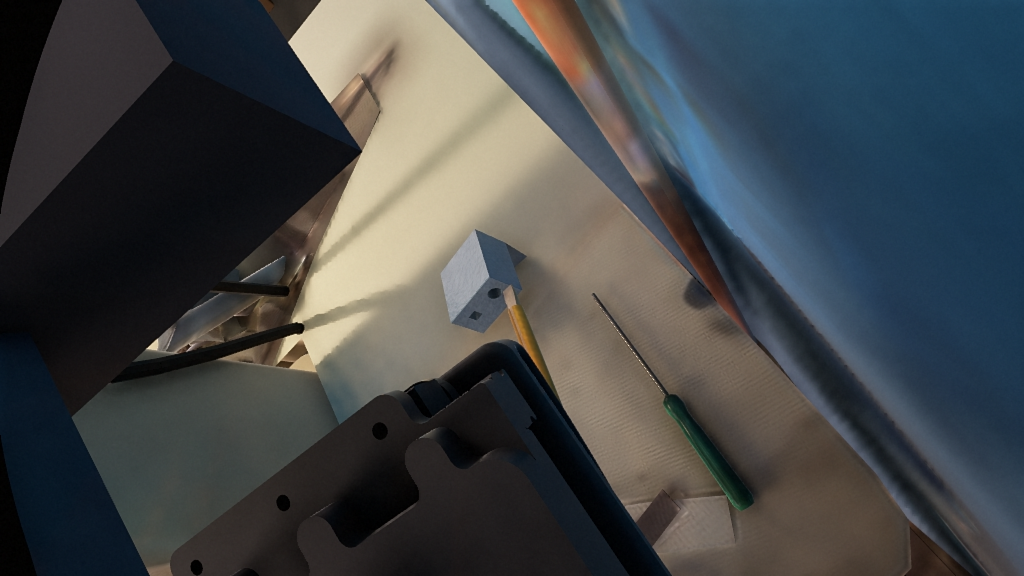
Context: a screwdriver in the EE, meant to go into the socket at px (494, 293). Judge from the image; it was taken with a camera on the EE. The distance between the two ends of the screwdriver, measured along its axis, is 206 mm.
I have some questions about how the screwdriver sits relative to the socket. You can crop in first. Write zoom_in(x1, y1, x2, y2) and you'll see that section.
zoom_in(460, 240, 560, 340)
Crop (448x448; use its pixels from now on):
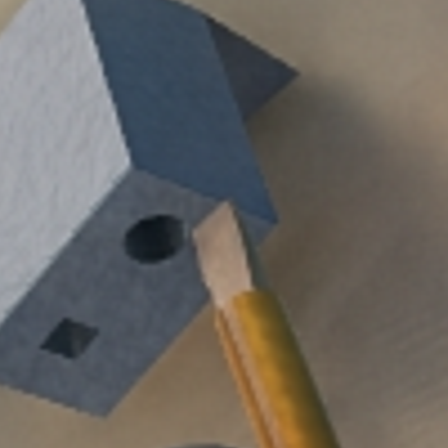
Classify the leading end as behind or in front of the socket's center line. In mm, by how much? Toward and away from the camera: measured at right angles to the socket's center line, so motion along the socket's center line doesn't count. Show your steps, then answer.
Leading end at (212, 216), socket at (156, 238)
Gap along the axis ≈ 2.1 mm
Pushed straight in, it lands at (207, 203)
Its miss has a component of 17.8 px toward the viewer
Scale that way ≈ 6.39 px/mm
Offset = 17.8 / 6.39 = 2.8 mm
=> in front, 2.8 mm
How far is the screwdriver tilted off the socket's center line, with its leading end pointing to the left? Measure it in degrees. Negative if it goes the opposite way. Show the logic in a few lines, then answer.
Leading end at (212, 216)
30 mm back along its center line: (297, 411)
If it were straight, that would be at (279, 418)
The difference has a component of 18.7 px to the right
At about 9.97 px/mm, that's 18.7 / 9.97 = 1.9 mm
Its tail end leans asin(1.9 / 30) = 4° that way, so its leading end points to the left
=> 4
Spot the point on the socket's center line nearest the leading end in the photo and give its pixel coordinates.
(160, 252)
